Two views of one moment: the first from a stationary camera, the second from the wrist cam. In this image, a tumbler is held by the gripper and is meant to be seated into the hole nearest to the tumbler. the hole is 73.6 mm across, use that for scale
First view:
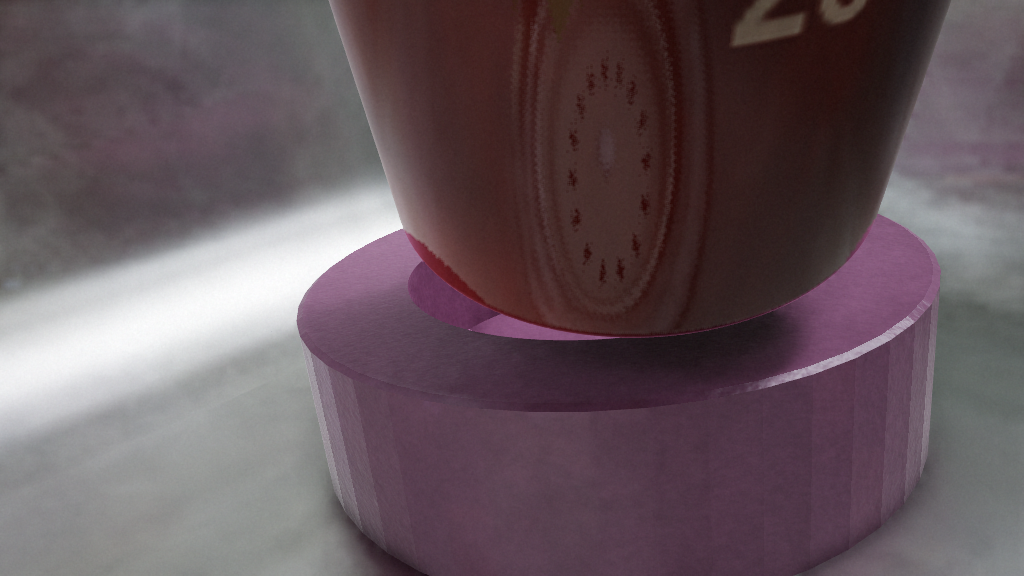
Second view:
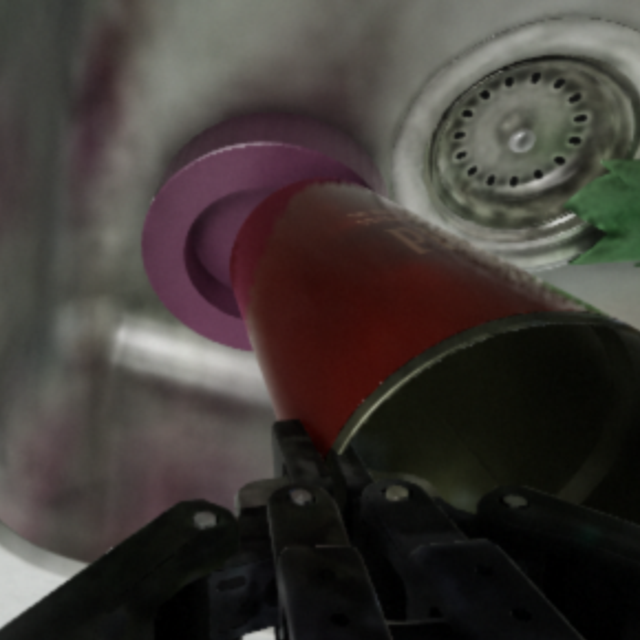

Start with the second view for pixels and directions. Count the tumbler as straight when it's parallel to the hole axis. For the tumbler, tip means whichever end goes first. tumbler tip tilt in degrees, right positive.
-17.8
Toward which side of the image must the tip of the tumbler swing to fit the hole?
Right
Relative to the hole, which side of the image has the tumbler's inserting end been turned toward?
Left
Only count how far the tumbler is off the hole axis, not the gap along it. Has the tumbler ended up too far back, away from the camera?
No
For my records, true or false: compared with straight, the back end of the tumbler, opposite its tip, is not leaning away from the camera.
True
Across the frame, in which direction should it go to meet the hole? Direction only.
left
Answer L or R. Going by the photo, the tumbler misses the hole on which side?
R
